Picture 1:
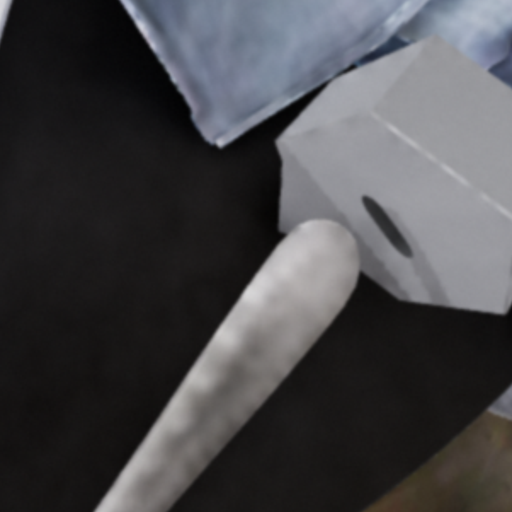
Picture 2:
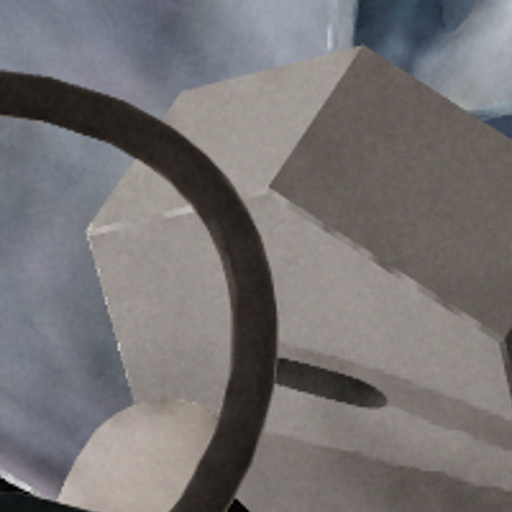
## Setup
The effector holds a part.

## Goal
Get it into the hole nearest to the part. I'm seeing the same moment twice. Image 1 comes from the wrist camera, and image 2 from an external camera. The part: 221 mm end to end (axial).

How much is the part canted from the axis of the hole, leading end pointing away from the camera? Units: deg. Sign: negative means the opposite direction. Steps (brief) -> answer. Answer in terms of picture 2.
Leading end at [187, 403]
10 mm back along its center line: [156, 464]
If it were straight, that would be at [151, 458]
The difference has a component of 2.8 px farther from the camera
At about 4.16 px/mm, that's 2.8 / 4.16 = 0.7 mm
Its rear end leans asin(0.7 / 10) = 4° that way, so its leading end points closer to the camera
=> -4
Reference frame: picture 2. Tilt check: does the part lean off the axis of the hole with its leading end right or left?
left
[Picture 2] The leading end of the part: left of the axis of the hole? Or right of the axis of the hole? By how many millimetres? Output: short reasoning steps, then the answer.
Leading end at [187, 403], hole at [313, 380]
Gap along the axis ≈ 12.4 mm
Pushed straight in, it lands at [231, 336]
Its miss has a component of 92.6 px left
Scale that way ≈ 7.7 px/mm
Offset = 92.6 / 7.7 = 12.0 mm
=> 12.0 mm left
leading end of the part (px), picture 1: [347, 231]
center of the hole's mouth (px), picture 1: [388, 228]
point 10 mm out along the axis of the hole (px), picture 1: [366, 258]
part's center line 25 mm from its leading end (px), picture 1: [276, 323]
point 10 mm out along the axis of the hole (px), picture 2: [278, 434]
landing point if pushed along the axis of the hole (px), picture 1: [376, 192]
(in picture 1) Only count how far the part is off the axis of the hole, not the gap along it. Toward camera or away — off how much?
9.9 mm toward the camera.
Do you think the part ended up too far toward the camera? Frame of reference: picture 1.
Yes
